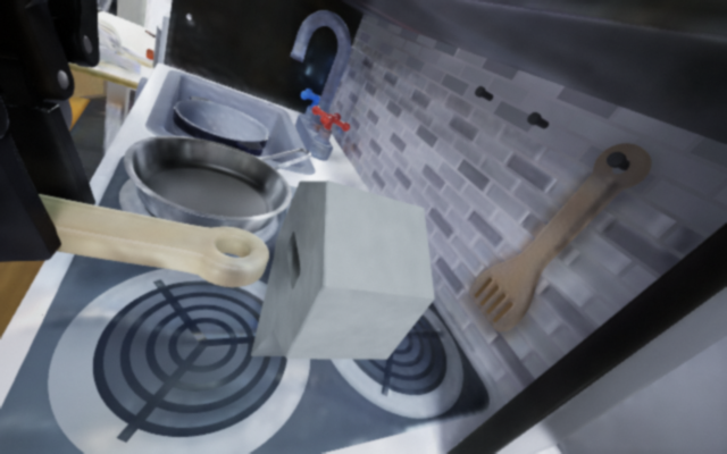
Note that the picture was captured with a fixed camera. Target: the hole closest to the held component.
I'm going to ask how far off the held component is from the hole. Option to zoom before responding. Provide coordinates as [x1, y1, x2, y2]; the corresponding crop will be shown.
[0, 0, 430, 430]
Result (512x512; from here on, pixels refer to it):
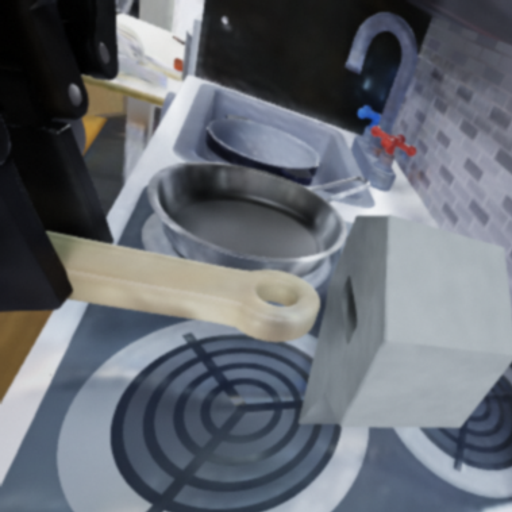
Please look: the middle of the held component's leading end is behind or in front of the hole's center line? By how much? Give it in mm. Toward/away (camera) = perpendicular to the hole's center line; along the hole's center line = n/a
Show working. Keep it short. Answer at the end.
Leading end at (317, 312), hole at (348, 307)
Gap along the axis ≈ 11.7 mm
Pushed straight in, it lands at (350, 316)
Its miss has a component of 3.2 px toward the viewer
Scale that way ≈ 0.78 px/mm
Offset = 3.2 / 0.78 = 4.1 mm
Final answer: 4.1 mm in front
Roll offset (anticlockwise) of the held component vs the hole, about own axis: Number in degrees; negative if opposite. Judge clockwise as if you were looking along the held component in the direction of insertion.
4
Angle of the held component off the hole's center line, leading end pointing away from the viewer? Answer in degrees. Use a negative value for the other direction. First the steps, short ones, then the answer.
If it were straight, the held component would be seen about 78° from end-on
It's seen about 82° from end-on
Its back end leans 82 - 78 = 4° away from the viewer, so its leading end points toward the viewer
Final answer: -4
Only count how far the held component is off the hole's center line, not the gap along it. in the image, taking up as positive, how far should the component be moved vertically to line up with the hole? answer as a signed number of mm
+3.1 mm
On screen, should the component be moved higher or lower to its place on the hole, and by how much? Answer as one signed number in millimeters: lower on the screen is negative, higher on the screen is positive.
+3.1 mm
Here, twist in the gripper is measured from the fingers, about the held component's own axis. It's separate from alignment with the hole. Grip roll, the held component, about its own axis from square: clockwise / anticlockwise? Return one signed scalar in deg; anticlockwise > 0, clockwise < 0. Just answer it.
6
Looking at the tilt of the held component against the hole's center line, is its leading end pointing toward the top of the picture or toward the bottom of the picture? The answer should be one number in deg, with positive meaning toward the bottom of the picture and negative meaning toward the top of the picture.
1
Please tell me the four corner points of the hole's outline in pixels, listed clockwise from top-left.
(349, 272), (358, 323), (347, 347), (340, 295)
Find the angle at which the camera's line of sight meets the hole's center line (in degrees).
74
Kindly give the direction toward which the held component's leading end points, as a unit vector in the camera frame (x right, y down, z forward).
[0.89, 0.22, 0.40]
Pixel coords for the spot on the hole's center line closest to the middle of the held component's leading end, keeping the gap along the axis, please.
(316, 302)
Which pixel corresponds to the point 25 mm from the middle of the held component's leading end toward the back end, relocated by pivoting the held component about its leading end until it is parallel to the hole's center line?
(238, 300)
